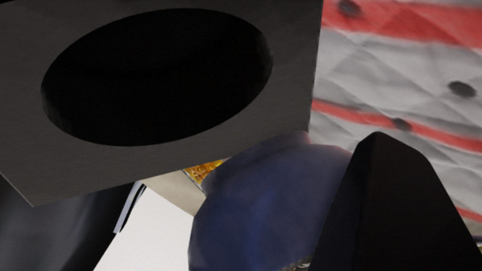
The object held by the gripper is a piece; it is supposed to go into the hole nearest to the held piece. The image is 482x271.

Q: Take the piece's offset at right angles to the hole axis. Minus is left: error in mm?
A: 12 mm
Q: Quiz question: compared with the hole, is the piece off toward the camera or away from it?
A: Away from it
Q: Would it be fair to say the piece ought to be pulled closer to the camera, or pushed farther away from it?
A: pulled
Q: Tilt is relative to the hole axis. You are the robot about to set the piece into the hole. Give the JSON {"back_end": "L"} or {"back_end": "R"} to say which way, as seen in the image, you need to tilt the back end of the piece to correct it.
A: {"back_end": "L"}
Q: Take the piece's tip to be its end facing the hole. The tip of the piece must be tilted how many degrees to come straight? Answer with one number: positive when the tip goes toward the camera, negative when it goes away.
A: -11°
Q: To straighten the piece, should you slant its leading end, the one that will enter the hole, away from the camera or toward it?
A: away
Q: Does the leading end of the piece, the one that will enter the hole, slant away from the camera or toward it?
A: toward
